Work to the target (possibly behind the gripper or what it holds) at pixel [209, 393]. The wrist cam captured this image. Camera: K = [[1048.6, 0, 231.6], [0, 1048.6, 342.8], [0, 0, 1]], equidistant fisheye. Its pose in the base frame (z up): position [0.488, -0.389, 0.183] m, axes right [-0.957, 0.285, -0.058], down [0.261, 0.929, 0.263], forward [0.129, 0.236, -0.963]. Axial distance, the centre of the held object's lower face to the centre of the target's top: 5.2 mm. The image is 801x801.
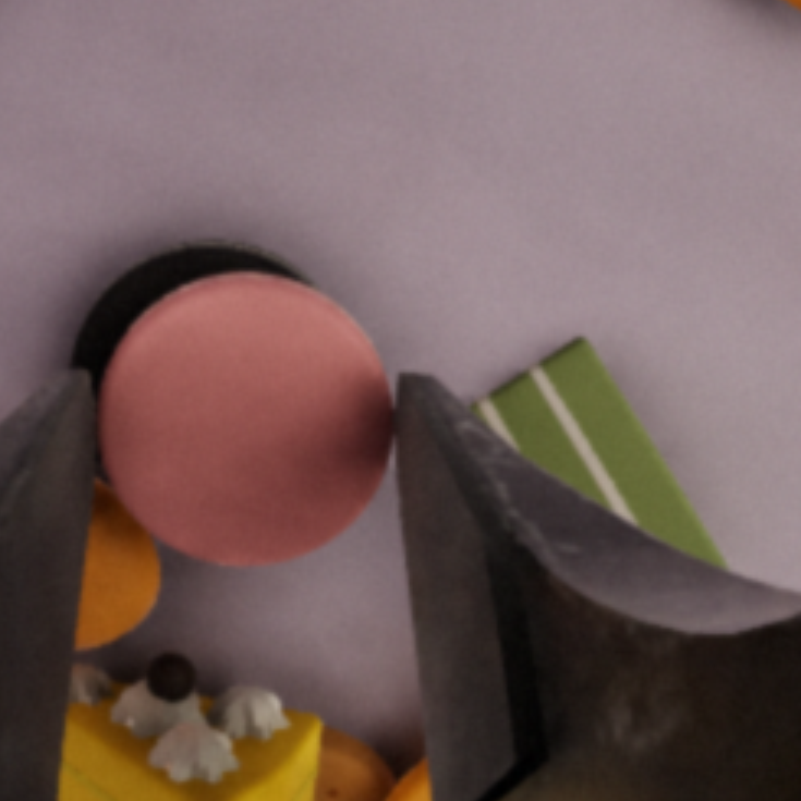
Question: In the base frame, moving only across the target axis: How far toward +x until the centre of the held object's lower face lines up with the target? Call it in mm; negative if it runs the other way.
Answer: 5.6
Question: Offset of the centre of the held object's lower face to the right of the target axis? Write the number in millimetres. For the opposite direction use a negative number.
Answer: 6.3
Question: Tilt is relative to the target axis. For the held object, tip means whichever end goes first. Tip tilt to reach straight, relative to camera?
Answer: 4° toward the camera.
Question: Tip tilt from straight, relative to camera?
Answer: 4° away from the camera.
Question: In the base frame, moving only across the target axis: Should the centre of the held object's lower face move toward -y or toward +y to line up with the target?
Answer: -y
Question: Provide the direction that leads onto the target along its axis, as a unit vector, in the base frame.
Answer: [0.00, 0.00, -1.00]
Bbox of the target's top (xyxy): [68, 251, 352, 523]
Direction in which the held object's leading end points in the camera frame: [0.03, -0.20, 0.98]
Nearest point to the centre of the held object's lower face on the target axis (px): (206, 404)
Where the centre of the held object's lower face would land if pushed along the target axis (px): (247, 401)
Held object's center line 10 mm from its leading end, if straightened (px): (243, 433)
